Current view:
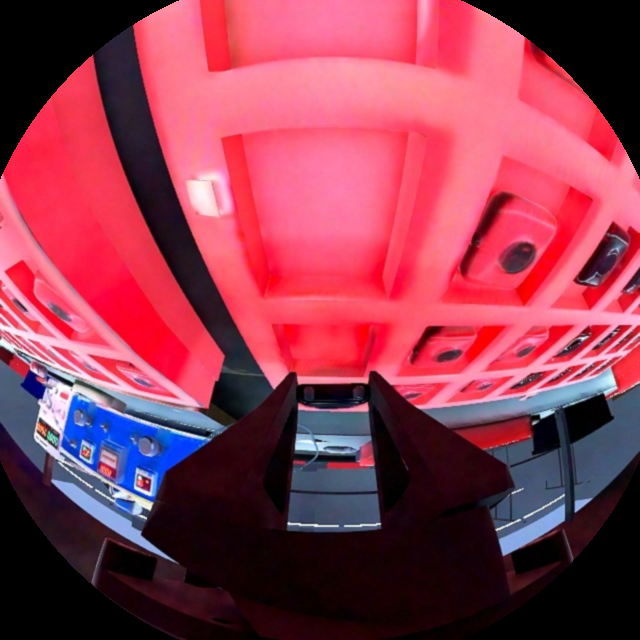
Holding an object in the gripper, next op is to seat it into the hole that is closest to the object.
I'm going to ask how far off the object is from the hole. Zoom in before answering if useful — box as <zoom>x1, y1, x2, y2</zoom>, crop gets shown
<zoom>200, 250, 450, 500</zoom>
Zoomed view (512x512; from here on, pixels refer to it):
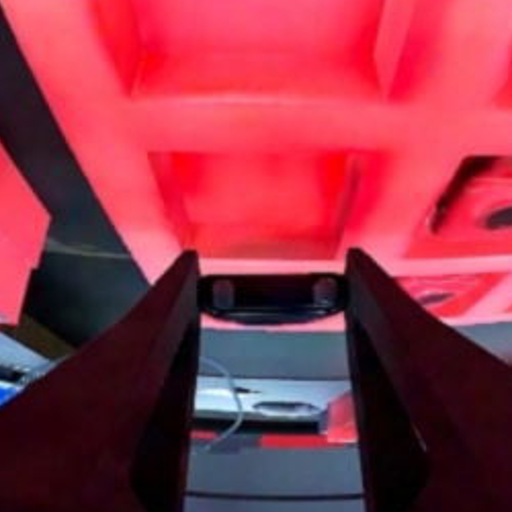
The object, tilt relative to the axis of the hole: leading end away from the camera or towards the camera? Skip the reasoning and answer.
Towards
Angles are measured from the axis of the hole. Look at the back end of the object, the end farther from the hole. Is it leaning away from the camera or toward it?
Away
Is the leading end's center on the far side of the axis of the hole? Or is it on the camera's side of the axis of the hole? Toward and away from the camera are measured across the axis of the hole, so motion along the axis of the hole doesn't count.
Far side
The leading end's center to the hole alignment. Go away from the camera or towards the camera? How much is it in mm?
Towards, 2 mm
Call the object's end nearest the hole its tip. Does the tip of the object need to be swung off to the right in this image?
Yes.
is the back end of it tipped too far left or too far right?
right
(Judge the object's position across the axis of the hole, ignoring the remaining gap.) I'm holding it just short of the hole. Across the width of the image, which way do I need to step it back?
To the left.
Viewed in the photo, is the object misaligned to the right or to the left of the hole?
Right
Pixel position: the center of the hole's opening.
(257, 216)
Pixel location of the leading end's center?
(271, 283)
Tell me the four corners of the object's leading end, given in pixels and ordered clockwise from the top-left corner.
(192, 272), (354, 270), (328, 289), (211, 290)
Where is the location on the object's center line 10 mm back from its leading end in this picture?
(272, 322)
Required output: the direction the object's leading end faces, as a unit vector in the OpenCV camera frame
[0.00, -0.92, 0.38]
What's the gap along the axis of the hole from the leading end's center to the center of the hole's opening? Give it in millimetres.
18 mm
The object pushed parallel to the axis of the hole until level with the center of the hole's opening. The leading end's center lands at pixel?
(273, 220)
